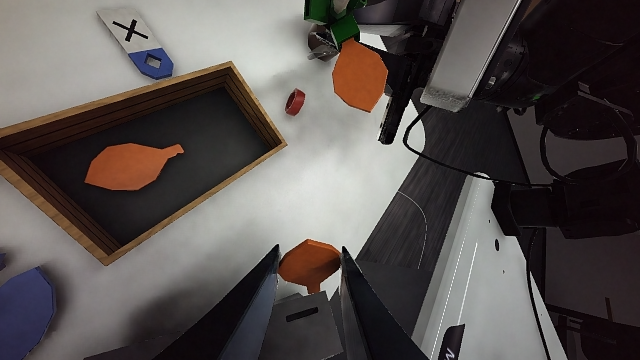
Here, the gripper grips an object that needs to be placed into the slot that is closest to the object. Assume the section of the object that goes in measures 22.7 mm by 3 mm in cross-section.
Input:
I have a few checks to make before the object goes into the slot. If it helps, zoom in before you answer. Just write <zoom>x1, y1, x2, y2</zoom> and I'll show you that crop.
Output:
<zoom>260, 190, 420, 350</zoom>
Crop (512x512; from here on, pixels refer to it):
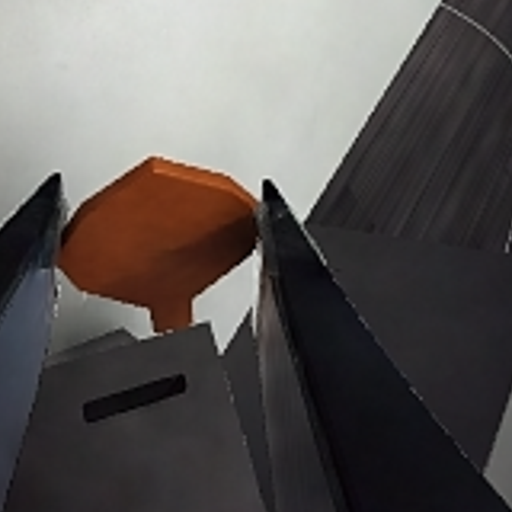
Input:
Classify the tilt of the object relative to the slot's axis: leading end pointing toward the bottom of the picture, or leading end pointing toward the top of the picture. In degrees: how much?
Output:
Down, 1 degree
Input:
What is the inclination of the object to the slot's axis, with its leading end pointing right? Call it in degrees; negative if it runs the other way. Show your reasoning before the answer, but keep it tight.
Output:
Leading end at [172, 322]
50 mm back along its center line: [155, 192]
If it were straight, that would be at [247, 203]
The difference has a component of 89.5 px left
At about 6.79 px/mm, that's 89.5 / 6.79 = 13.2 mm
Its back end leans asin(13.2 / 50) = 15° that way, so its leading end points right
Answer: 15
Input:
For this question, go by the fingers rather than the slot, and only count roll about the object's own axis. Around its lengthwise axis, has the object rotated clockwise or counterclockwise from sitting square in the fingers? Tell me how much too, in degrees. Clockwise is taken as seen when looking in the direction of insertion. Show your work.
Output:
Across its leading end, its midline runs from [152, 327] to [192, 318]
Square in the fingers, that would run from [152, 322] to [193, 323]
So it's rolled about 12° counterclockwise
Answer: Counterclockwise, 12 degrees
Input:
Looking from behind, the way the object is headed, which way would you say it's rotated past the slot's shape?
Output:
Clockwise.
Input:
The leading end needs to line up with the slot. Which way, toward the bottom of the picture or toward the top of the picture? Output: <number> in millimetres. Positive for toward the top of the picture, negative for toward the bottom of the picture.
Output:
-6.0
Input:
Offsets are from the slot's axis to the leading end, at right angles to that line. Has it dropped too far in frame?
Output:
No
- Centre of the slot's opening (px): [136, 397]
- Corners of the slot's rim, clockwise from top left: [81, 403], [183, 372], [188, 391], [85, 424]
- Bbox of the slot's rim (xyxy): [81, 372, 188, 424]
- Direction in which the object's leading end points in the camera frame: [0.03, 0.75, 0.66]
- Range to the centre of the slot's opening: 16.7 cm
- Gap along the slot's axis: 29.1 mm
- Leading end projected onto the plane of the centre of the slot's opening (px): [145, 366]
